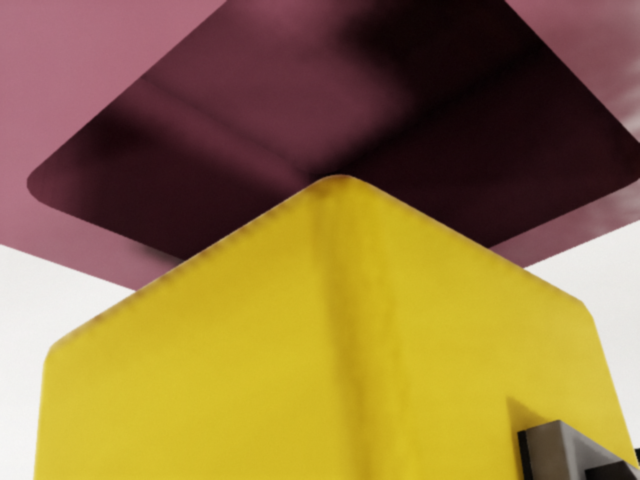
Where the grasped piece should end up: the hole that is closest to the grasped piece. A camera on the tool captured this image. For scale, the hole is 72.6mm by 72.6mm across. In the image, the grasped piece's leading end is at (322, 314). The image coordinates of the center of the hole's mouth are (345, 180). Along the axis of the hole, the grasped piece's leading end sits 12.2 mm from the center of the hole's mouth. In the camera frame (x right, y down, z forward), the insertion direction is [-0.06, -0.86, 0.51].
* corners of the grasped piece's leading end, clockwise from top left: (50, 336), (337, 157), (578, 293), (314, 395)
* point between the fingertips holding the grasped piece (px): (355, 463)
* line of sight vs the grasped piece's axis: 67°
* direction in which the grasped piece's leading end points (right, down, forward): [-0.10, -0.87, 0.49]
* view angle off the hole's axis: 55°
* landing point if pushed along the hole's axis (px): (318, 253)

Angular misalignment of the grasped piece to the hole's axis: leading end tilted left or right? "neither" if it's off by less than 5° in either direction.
neither

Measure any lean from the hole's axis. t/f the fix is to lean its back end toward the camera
true

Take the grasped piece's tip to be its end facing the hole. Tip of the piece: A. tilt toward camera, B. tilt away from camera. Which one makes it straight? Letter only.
B

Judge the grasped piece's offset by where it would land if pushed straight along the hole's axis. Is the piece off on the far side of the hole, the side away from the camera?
Yes

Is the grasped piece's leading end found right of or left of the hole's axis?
left

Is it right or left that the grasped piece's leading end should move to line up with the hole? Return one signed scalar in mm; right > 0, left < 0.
6
